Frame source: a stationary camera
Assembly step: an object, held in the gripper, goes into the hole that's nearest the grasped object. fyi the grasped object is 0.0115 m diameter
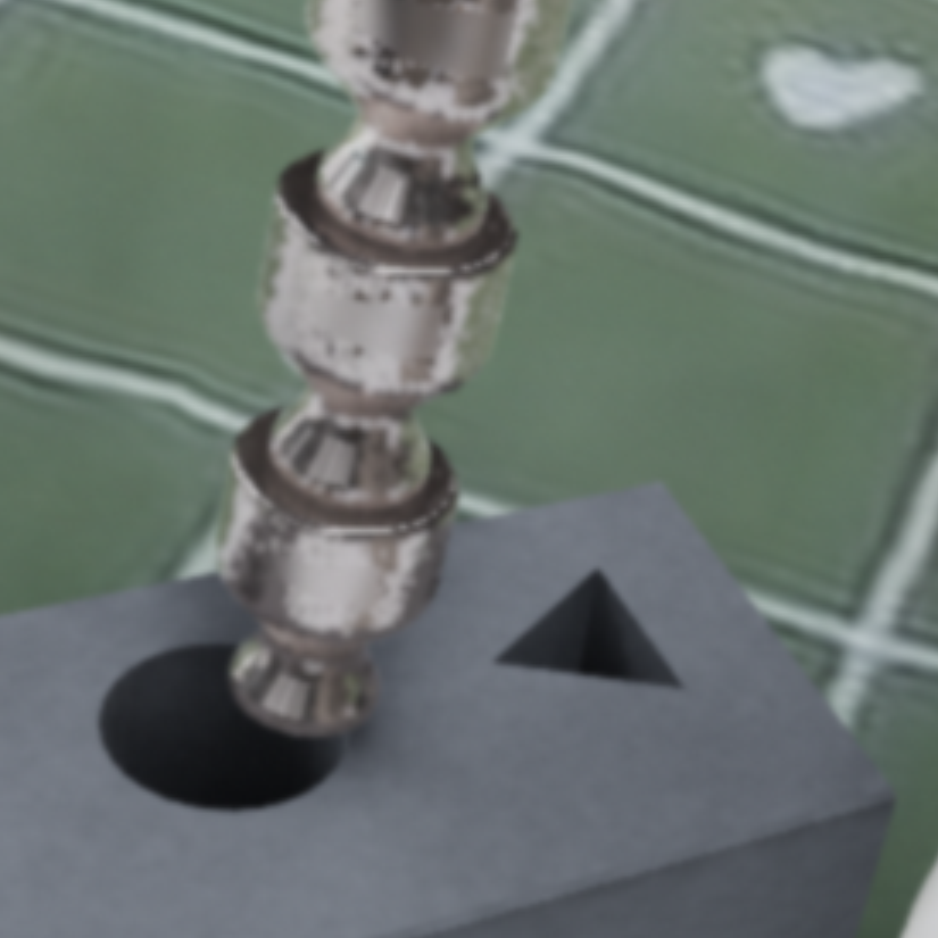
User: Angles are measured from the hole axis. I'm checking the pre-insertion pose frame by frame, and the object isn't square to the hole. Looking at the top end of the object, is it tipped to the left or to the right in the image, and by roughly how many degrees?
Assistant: To the right, about 4.4°

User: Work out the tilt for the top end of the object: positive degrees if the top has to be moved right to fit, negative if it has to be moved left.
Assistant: -4.4°

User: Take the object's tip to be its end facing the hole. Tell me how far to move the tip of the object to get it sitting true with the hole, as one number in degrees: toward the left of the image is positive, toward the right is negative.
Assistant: -4.4°

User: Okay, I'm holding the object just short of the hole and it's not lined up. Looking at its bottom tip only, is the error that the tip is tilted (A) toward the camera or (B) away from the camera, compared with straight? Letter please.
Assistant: A

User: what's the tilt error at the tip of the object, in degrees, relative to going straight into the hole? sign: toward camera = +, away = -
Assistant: +3.6°

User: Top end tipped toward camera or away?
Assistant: away

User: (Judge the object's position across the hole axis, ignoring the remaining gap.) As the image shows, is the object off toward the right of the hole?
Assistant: Yes

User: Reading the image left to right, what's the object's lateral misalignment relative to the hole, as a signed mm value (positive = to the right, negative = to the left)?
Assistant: +4 mm
